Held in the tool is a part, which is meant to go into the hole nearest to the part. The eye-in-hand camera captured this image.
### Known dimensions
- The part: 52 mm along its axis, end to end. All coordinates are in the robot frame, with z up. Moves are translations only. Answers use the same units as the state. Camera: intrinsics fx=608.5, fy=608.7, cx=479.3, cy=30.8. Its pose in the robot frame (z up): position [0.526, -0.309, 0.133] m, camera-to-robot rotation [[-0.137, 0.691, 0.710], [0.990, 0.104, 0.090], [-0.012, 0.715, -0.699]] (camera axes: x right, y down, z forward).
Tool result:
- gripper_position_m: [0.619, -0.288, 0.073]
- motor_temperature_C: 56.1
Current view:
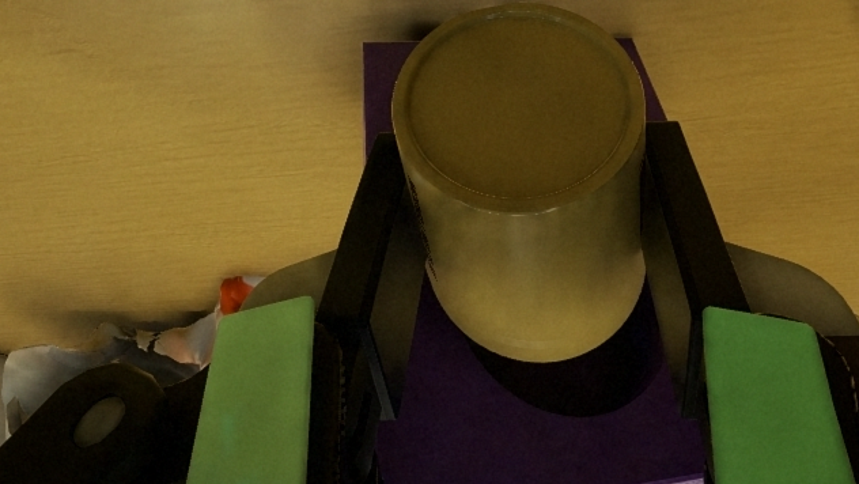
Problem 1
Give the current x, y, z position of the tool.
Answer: [0.619, -0.288, 0.073]
